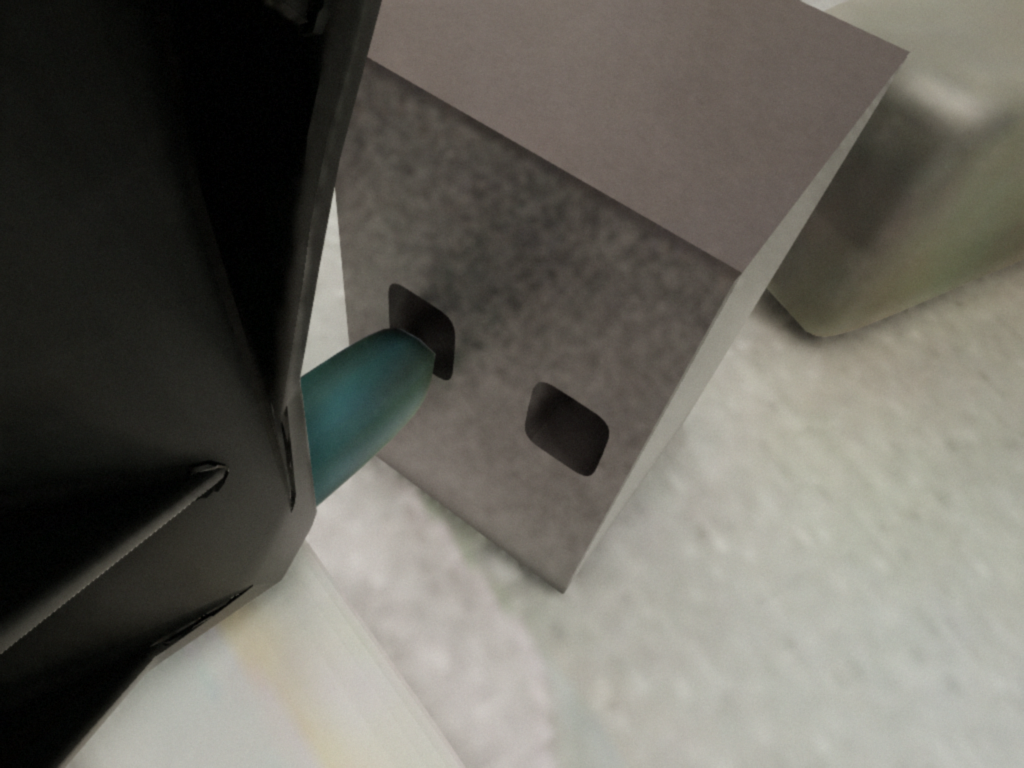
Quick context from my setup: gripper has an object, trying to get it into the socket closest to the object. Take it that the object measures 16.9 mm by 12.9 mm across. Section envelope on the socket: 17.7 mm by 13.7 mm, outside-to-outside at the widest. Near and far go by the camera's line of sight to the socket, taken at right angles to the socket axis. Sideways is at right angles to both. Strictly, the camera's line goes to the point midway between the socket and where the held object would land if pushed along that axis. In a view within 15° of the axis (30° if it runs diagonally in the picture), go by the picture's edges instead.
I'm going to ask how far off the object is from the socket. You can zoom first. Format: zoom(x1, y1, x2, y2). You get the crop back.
zoom(280, 270, 550, 540)
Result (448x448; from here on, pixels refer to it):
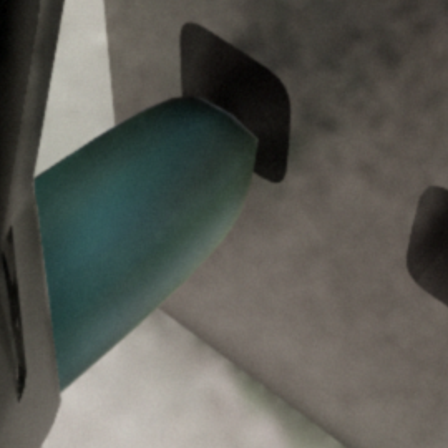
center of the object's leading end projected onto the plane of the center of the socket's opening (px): (232, 141)
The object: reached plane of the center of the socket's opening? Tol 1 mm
yes
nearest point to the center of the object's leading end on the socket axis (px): (229, 109)
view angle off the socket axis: 61 deg
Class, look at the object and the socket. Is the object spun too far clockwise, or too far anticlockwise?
clockwise
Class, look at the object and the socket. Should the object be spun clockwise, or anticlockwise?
anticlockwise
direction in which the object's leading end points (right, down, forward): [0.56, -0.52, 0.64]
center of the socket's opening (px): (234, 106)
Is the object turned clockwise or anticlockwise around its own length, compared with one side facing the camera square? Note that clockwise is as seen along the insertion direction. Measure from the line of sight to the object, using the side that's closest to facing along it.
anticlockwise
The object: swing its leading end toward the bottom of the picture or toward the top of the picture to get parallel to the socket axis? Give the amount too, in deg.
up, 5 deg
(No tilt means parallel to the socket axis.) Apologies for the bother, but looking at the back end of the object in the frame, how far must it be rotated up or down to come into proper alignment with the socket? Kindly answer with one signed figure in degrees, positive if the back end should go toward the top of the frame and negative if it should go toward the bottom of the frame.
-5°
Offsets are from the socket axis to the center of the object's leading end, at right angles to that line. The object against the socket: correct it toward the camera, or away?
toward the camera
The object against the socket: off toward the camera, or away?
away
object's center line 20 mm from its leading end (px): (88, 254)
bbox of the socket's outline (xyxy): [179, 10, 295, 193]
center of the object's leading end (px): (228, 144)
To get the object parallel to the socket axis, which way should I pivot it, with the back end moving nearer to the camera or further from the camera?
further
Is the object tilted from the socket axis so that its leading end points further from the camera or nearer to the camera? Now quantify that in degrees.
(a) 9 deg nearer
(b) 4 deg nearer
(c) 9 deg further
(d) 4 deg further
c
